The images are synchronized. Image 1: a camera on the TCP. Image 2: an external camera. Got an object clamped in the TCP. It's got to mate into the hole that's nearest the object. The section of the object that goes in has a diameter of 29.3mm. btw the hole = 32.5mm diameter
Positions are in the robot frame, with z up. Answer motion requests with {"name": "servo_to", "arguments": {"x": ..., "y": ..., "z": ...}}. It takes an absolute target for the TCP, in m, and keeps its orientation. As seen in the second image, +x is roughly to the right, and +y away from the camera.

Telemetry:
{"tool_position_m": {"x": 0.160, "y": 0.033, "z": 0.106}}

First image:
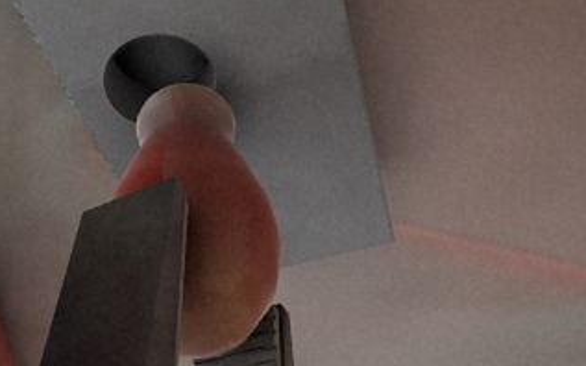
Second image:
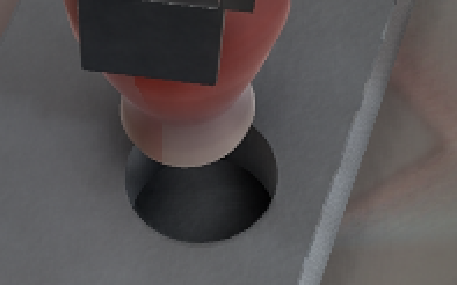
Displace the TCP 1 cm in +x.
{"name": "servo_to", "arguments": {"x": 0.170, "y": 0.033, "z": 0.106}}
